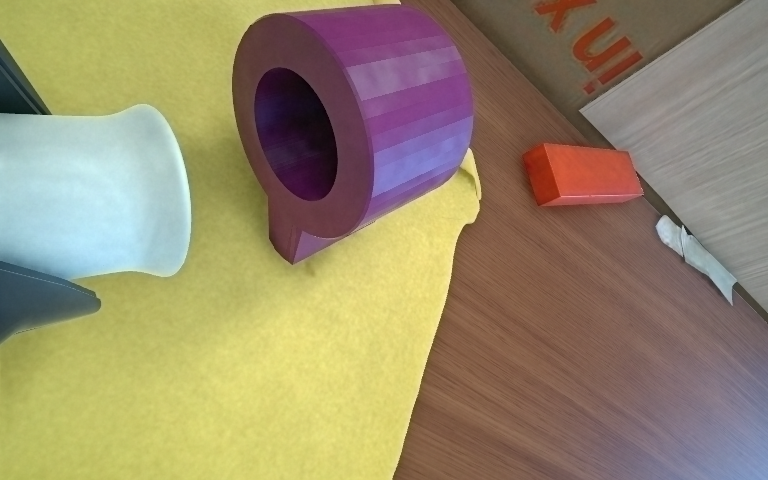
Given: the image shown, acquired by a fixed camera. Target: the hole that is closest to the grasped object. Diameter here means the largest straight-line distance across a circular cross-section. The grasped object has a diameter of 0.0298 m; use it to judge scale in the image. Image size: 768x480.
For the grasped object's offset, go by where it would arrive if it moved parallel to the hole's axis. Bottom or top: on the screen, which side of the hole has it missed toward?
bottom

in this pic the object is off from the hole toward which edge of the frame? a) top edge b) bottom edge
b

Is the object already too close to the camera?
Yes

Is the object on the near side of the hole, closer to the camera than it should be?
Yes

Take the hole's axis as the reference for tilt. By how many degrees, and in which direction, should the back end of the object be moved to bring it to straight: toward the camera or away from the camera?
3.5°, away from the camera

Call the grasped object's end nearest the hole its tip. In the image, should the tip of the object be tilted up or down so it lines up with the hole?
up
